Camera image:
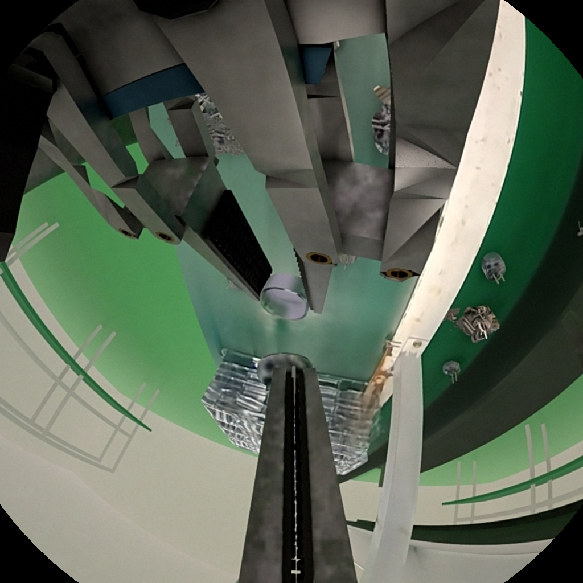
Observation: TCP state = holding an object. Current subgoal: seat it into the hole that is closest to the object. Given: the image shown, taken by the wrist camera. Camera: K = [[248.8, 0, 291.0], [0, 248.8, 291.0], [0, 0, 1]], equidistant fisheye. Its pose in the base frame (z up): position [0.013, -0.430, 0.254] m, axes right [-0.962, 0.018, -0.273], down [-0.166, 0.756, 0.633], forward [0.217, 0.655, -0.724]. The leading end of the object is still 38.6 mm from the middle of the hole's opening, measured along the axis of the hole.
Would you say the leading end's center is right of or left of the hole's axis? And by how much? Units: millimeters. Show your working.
Leading end at [285, 371], hole at [283, 304]
Gap along the axis ≈ 38.6 mm
Pushed straight in, it lands at [306, 309]
Its miss has a component of 22.9 px right
Scale that way ≈ 1.9 px/mm
Offset = 22.9 / 1.9 = 12.1 mm
=> 12.1 mm right

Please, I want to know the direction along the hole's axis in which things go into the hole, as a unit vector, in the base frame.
[0.00, 0.00, -1.00]

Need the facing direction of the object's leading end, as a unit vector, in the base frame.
[0.27, 0.32, -0.91]

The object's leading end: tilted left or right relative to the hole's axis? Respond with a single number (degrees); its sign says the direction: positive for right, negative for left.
-10

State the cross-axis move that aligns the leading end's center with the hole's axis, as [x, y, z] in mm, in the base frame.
[12.4, -0.5, 0.0]

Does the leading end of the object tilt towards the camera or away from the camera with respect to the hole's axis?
away

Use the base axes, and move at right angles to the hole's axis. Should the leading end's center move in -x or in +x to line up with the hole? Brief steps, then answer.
Move right ≈ -12.1 mm, along [-0.96, 0.27, 0.00]
Move away from the camera ≈ 2.8 mm, along [0.27, 0.96, 0.00]
x: -12.1 × -0.96 + 2.8 × 0.27 = 12.4 mm
=> +x

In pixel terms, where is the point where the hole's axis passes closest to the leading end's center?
[257, 363]
